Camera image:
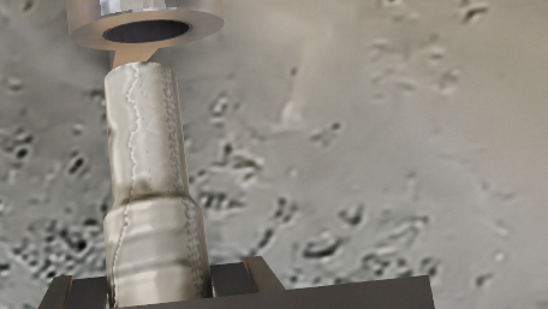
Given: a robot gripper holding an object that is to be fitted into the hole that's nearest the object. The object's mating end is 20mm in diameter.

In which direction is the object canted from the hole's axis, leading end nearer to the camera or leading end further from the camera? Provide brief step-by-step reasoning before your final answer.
If it were straight, the object would be seen about 79° from end-on
It's seen about 64° from end-on
Its back end leans 79 - 64 = 15° nearer to the camera, so its leading end points further from the camera
So: Further

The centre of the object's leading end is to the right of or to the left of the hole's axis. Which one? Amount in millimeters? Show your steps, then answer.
Leading end at (139, 77), hole at (147, 31)
Gap along the axis ≈ 11.3 mm
Pushed straight in, it lands at (135, 33)
Its miss has a component of 12.3 px to the left
Scale that way ≈ 4.01 px/mm
Offset = 12.3 / 4.01 = 3.1 mm
So: 3.1 mm left

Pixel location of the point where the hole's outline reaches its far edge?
(148, 41)

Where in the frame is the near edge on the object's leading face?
(137, 60)

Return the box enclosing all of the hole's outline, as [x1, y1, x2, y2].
[106, 20, 189, 42]

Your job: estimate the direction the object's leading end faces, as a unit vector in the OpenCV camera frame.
[-0.10, -0.91, 0.39]

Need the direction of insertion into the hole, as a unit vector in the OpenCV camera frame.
[-0.10, -0.99, 0.13]
